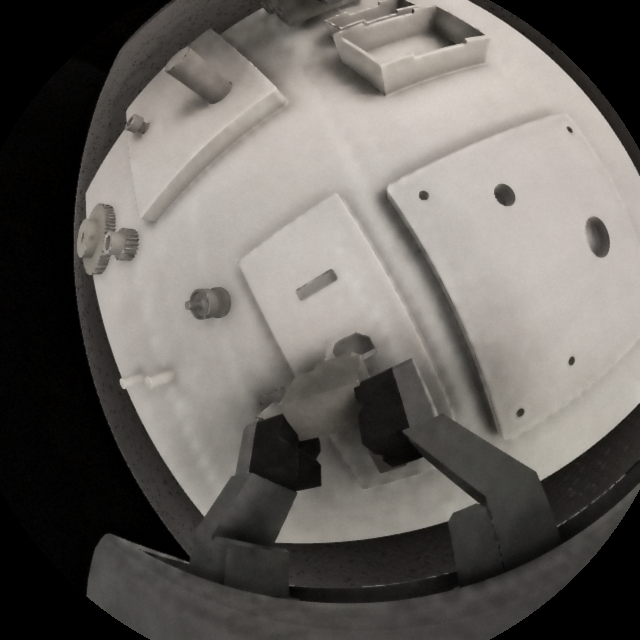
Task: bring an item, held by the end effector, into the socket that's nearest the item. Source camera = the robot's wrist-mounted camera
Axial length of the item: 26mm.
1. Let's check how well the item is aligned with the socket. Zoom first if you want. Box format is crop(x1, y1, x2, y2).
crop(280, 300, 400, 420)
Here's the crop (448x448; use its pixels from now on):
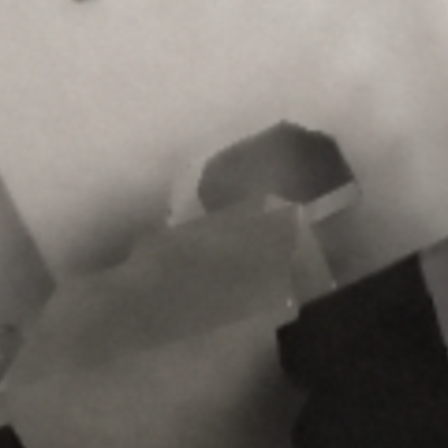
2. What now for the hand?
Tilt the item's rear end 7 degrees to the left and 8 degrees toward the top of the picture, pivoting on its leading end. Move the item 1 mm to the right and 4 mm toward the top of the picture. Then slide it straight in.
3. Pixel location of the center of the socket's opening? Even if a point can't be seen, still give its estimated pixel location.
(255, 192)
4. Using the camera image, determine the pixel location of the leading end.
(219, 254)
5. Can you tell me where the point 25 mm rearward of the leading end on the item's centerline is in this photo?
(175, 418)
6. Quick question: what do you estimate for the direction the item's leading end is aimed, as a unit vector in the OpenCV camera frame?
[0.18, -0.26, 0.95]
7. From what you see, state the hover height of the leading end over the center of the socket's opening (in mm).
9 mm
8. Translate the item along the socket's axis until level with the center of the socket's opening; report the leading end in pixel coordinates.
(240, 228)
